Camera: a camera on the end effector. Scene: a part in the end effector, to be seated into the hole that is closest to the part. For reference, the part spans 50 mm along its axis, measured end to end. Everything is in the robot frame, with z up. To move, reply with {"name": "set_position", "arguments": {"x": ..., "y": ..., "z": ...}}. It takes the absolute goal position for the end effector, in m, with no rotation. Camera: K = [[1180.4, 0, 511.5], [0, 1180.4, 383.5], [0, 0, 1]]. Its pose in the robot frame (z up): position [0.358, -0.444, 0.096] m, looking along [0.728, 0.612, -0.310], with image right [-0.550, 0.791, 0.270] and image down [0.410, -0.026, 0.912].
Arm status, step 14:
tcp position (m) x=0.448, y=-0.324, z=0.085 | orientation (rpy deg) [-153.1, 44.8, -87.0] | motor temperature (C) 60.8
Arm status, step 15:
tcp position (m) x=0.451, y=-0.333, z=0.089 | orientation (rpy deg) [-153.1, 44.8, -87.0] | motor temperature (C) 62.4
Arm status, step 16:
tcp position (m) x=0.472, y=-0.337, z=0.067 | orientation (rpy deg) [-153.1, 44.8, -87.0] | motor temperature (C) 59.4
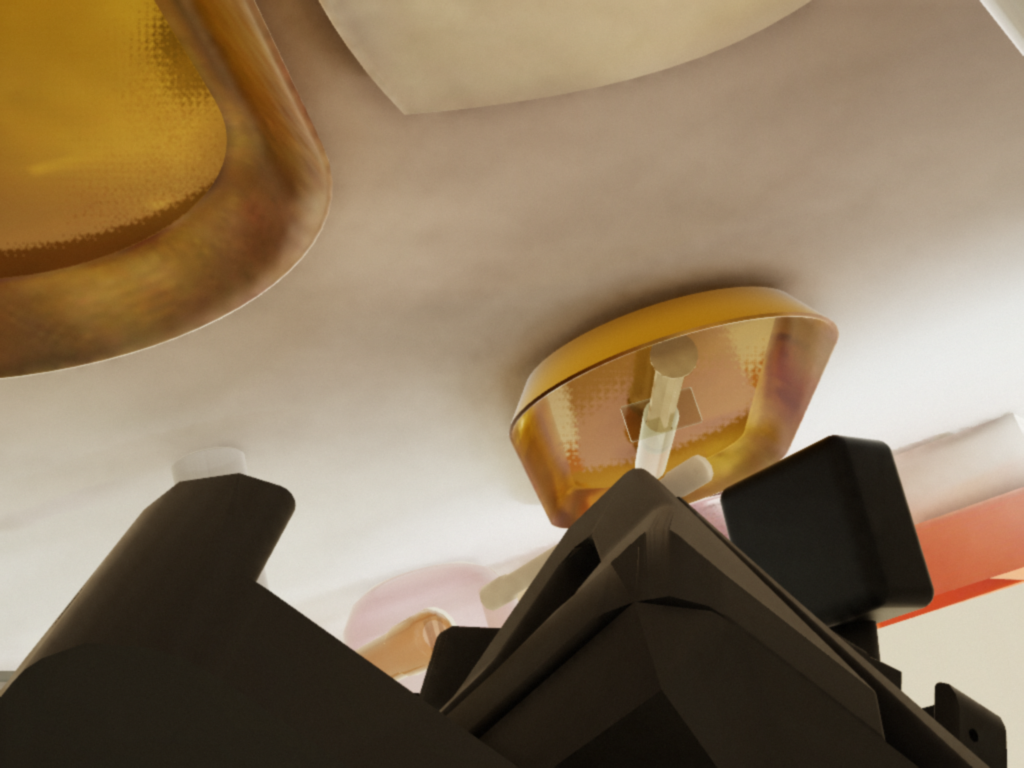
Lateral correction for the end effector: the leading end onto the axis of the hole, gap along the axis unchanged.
{"name": "set_position", "arguments": {"x": 0.472, "y": -0.339, "z": 0.068}}
